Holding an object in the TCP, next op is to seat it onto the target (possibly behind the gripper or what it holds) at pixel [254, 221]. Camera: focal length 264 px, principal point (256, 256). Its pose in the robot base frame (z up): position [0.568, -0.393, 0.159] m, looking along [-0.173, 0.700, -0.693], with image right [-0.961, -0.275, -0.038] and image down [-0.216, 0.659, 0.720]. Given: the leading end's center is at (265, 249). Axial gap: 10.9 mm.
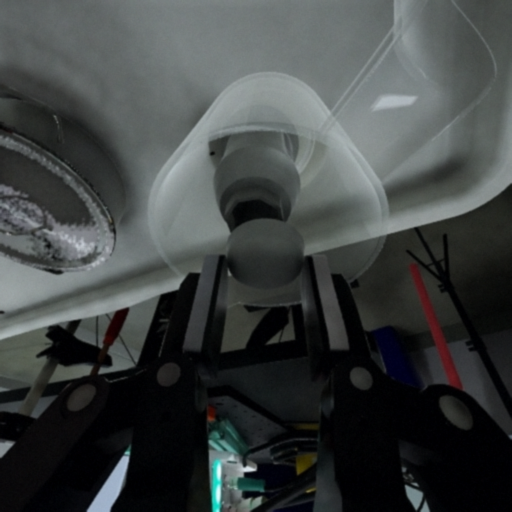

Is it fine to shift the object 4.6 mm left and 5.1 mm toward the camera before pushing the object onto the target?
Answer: Yes. It's already straight, so go ahead.
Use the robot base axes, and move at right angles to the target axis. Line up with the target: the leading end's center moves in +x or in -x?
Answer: +x
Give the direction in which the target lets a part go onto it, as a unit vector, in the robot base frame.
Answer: [0.00, 0.00, -1.00]
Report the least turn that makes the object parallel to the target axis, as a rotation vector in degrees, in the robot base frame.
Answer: [-1, 0, 0]
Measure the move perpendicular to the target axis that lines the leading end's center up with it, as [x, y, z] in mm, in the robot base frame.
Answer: [5.8, -3.7, 0.0]
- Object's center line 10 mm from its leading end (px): (264, 269)
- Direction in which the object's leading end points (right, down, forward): [0.03, -0.71, 0.71]
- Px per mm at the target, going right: 2.5
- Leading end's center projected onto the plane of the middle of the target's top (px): (265, 231)
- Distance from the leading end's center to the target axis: 6.9 mm
